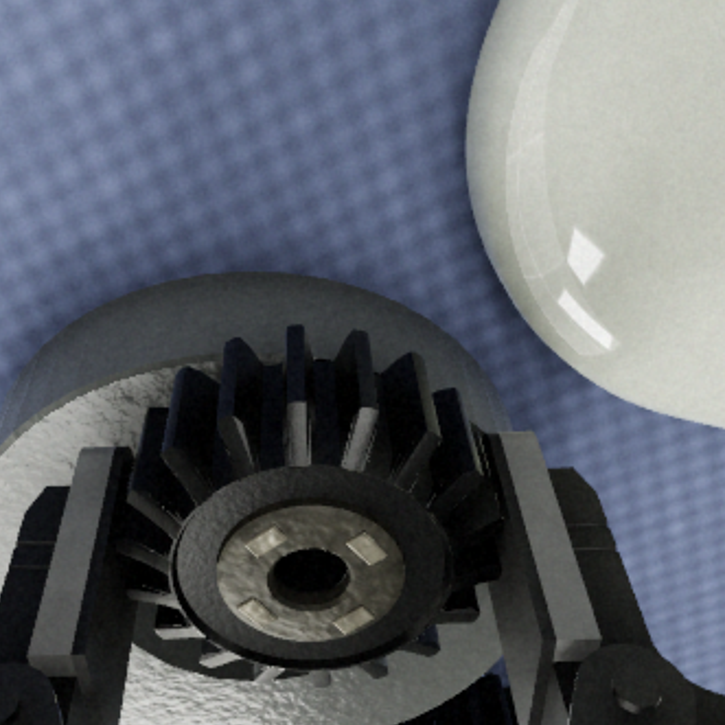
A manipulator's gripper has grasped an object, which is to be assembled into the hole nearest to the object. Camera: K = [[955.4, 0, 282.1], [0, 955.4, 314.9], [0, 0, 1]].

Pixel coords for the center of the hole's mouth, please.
(252, 587)

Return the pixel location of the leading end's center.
(307, 469)

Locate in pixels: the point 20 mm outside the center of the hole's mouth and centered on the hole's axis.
(249, 688)

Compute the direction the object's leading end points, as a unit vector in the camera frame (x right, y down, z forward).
[0.01, -0.51, 0.86]

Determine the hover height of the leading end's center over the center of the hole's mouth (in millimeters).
5.0 mm

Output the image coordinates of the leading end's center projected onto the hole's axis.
(251, 610)

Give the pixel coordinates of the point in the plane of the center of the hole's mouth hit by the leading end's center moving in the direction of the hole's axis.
(307, 446)

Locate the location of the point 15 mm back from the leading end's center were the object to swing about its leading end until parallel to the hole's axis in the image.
(310, 544)

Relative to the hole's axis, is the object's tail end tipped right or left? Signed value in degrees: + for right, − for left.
-1

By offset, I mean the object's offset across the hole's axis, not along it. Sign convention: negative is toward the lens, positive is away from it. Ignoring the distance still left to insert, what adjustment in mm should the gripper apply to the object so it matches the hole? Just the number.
32.9

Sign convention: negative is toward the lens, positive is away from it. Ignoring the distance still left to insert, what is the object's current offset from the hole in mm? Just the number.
-32.9

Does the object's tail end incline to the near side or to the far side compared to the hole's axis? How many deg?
near side, 4°
